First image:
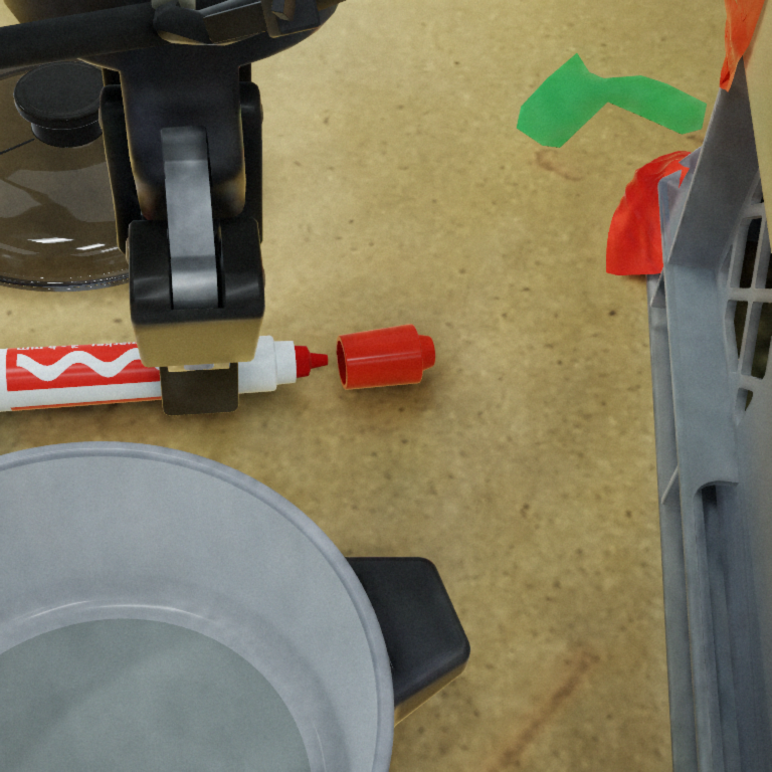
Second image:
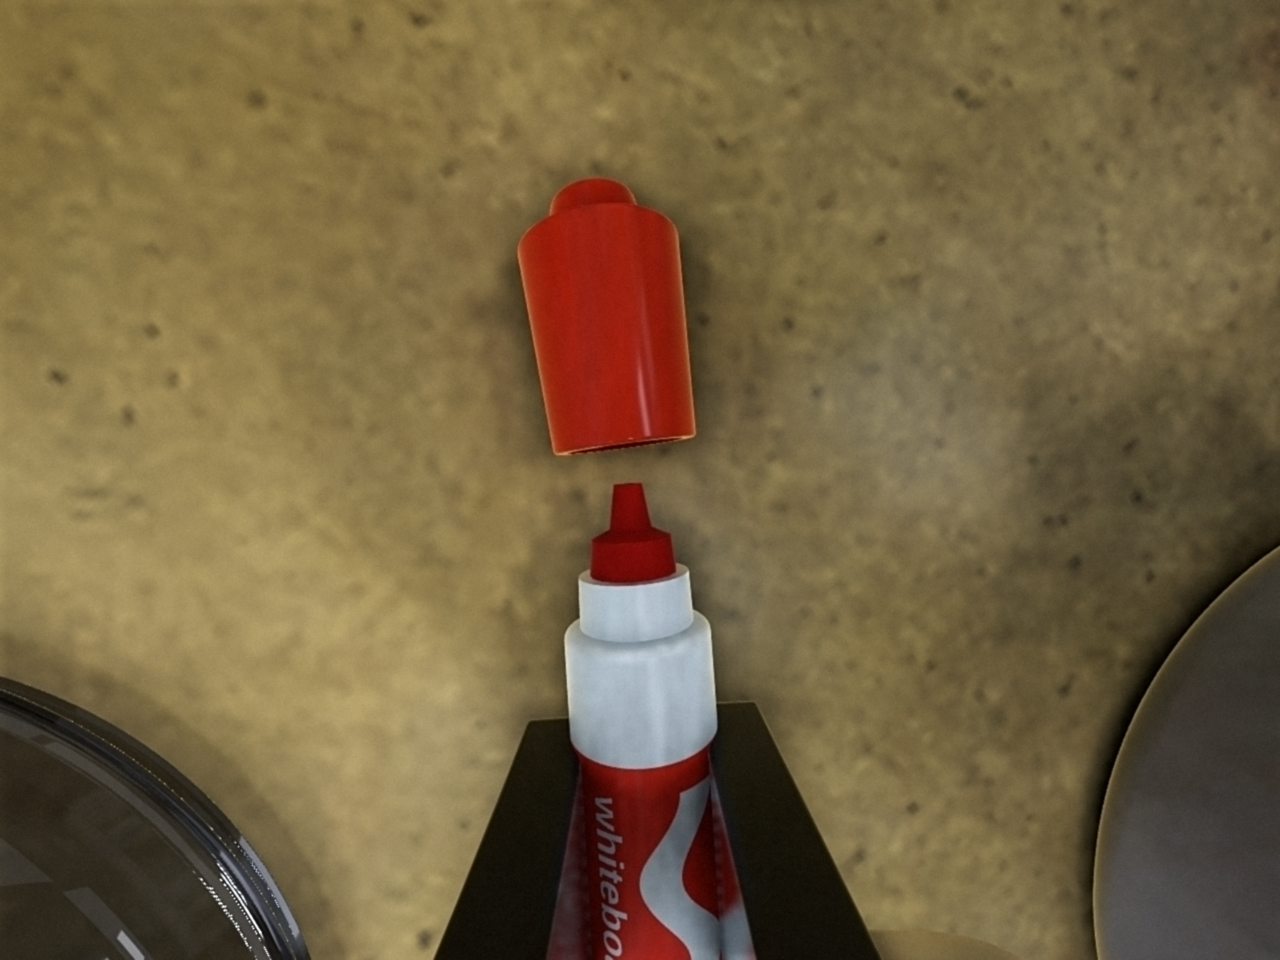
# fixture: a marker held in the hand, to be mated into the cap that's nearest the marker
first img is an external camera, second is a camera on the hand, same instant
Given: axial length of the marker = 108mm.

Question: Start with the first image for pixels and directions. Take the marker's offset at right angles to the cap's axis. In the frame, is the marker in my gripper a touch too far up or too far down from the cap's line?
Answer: up
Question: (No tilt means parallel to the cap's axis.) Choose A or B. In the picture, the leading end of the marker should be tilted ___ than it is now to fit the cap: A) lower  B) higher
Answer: B
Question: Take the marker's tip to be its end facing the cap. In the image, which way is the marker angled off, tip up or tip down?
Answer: Tip down
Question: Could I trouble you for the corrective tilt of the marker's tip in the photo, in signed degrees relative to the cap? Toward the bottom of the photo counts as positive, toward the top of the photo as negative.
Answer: -4°
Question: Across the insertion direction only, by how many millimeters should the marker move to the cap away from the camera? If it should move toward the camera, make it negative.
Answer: +1.1 mm
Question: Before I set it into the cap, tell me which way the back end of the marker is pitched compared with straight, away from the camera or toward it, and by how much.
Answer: Away from the camera by 2°
